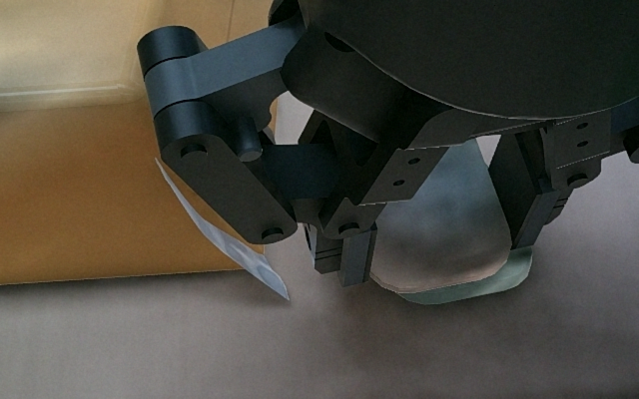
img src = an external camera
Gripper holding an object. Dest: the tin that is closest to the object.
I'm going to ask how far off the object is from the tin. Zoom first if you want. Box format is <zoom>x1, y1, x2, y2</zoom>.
<zoom>230, 39, 590, 399</zoom>
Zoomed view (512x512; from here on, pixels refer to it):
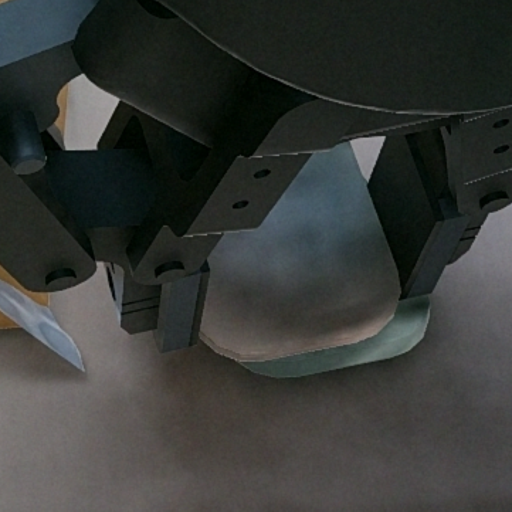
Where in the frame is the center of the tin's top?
(301, 251)
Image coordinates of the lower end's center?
(269, 228)
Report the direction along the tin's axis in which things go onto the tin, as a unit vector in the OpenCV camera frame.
[0.05, 0.73, 0.68]
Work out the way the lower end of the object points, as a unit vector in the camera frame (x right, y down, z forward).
[-0.02, 0.48, 0.87]
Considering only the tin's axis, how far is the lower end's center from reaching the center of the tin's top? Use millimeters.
11 mm
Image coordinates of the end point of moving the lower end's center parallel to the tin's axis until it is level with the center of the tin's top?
(269, 268)
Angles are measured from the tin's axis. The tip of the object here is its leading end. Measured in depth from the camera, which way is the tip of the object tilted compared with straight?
Away from the camera
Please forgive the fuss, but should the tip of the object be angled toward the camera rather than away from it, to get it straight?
Yes
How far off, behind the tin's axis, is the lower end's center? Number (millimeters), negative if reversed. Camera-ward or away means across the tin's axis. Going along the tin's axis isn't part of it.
-5
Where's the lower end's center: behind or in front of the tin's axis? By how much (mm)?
In front, 5 mm
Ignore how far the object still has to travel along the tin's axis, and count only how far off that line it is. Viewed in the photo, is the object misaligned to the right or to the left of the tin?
Left
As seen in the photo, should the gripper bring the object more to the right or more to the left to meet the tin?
It should bring it more to the right.
